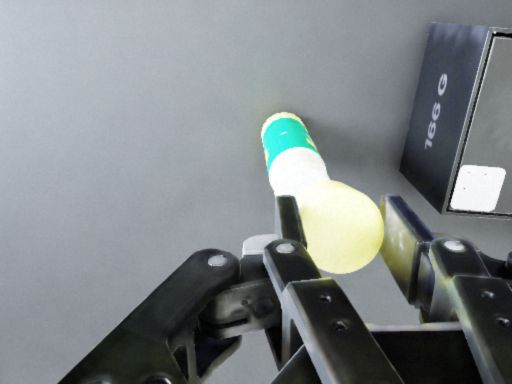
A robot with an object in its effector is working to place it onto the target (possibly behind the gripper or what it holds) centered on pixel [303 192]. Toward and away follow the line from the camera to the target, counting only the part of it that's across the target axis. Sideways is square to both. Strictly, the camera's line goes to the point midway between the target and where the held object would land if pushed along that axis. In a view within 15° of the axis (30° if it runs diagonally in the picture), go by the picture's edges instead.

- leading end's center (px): [327, 217]
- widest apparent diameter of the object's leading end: 76 px
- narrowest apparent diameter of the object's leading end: 73 px
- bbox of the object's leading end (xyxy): [289, 180, 364, 254]
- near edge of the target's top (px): [294, 169]
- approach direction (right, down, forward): [-0.03, -0.36, 0.93]
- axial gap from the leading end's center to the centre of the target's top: 28.9 mm
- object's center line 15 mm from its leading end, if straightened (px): [334, 234]
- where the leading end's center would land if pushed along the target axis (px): [316, 192]

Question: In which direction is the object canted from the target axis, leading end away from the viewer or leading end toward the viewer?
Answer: away

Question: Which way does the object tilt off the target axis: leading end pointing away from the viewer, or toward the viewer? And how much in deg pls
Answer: away, 14°
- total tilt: 15°
